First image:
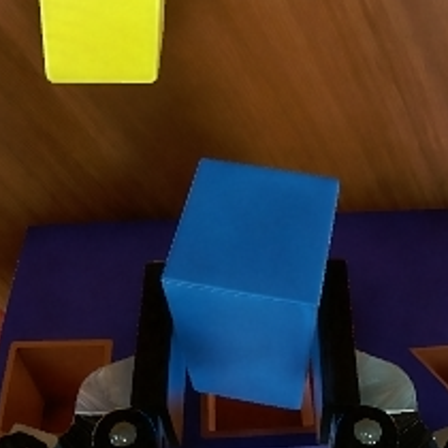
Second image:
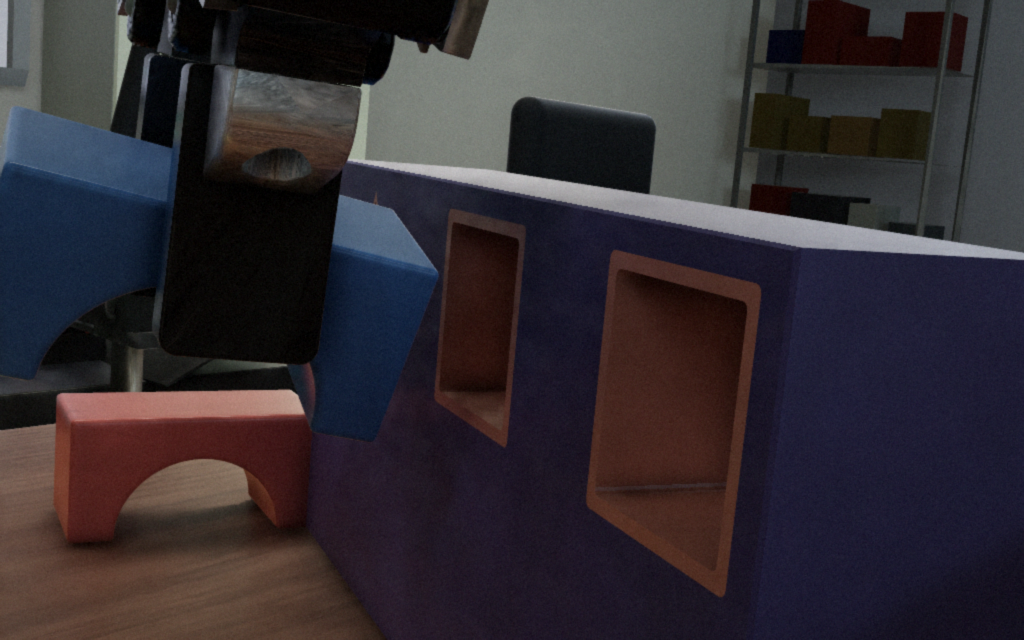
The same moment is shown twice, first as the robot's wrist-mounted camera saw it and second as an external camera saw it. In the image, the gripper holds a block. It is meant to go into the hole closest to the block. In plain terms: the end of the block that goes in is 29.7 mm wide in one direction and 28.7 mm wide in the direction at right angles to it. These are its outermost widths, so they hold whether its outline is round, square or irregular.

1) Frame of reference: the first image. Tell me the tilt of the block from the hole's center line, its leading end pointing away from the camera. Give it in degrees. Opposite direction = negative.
12
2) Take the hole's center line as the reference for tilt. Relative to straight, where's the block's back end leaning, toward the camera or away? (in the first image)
It's leaning toward the camera.
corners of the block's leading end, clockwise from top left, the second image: [395, 207], [442, 273], [375, 446], [337, 363]
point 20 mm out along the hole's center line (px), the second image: [358, 318]
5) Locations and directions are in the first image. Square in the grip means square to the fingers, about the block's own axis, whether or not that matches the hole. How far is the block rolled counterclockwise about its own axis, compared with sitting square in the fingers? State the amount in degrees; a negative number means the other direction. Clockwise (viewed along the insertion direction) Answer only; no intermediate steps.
-12
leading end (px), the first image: [257, 350]
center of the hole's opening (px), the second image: [476, 320]
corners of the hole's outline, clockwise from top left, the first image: [207, 342], [303, 337], [314, 425], [208, 431]
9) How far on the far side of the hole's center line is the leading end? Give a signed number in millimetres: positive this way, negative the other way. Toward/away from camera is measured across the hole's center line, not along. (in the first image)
0.6
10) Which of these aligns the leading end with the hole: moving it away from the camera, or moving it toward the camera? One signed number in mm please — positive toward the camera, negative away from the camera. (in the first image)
0.6
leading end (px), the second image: [385, 322]
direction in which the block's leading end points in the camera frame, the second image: [0.87, 0.22, 0.44]
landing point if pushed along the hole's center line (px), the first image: [258, 380]
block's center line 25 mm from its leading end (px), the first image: [256, 309]
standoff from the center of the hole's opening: 15.5 mm
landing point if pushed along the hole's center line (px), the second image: [475, 324]
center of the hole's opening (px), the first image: [258, 382]
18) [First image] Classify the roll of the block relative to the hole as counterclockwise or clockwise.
clockwise
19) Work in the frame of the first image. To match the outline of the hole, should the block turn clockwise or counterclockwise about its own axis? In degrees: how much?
counterclockwise, 15°
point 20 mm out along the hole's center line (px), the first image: [257, 343]
